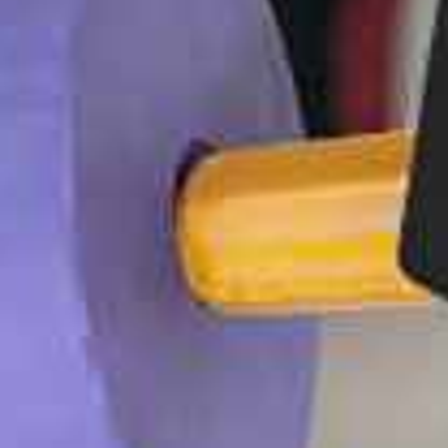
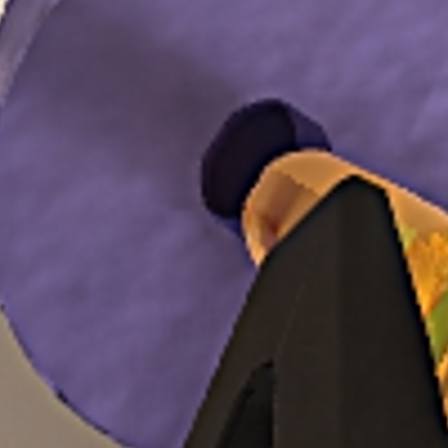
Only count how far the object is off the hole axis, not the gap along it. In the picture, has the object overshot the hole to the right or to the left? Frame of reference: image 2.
It has overshot to the right.
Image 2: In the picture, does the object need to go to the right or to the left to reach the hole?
It needs to go to the left.
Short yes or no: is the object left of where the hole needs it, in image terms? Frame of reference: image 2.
No
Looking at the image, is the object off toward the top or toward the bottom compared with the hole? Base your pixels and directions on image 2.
It's off toward the bottom of the image.
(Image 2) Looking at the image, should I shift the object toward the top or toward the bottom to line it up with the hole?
Shift it toward the top of the image.
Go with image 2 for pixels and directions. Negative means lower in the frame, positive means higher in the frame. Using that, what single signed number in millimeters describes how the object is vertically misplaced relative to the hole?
-4 mm
